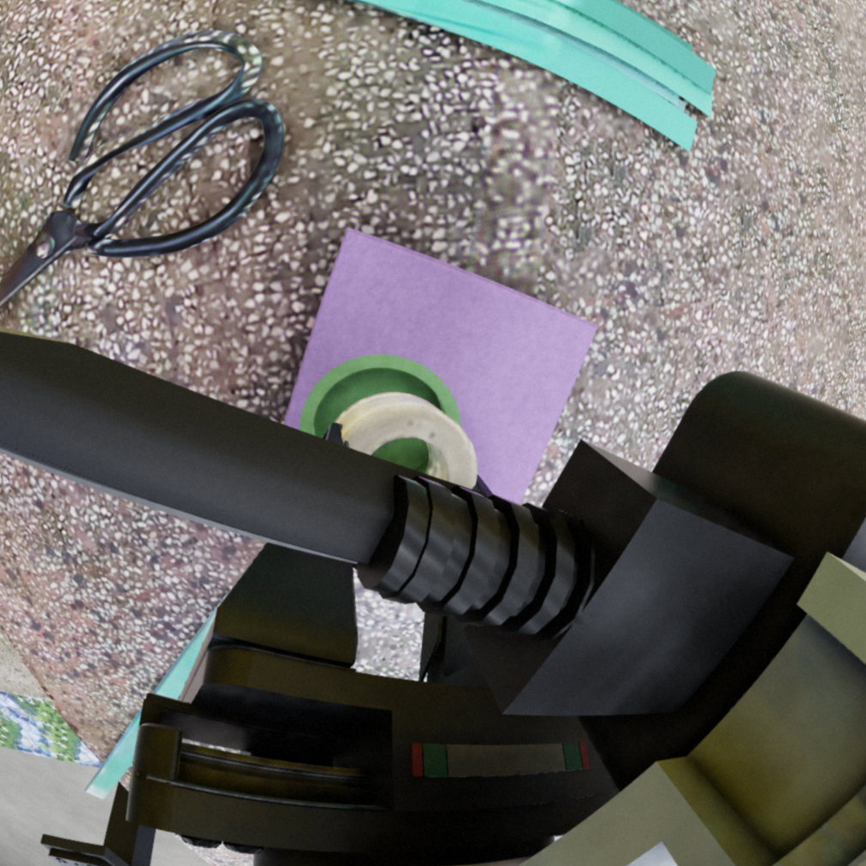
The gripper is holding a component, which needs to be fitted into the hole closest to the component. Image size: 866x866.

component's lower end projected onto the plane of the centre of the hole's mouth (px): [386, 442]
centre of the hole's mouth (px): [381, 434]
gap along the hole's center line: 14 mm
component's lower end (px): [390, 459]
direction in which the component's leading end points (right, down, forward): [-0.30, -0.25, 0.92]
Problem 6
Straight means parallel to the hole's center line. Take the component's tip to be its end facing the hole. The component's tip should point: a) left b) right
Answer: b
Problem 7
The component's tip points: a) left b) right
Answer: a
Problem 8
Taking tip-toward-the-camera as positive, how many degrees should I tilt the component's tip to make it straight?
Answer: 2 degrees
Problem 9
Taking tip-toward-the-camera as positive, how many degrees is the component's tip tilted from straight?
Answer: -2 degrees
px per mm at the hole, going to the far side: 2.9
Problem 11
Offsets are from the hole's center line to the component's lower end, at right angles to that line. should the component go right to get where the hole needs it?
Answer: no
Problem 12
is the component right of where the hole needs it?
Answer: yes
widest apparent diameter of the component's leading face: 136 px
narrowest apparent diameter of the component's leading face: 127 px
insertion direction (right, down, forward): [-0.18, -0.32, 0.93]
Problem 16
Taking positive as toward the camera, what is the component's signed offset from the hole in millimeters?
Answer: -3 mm
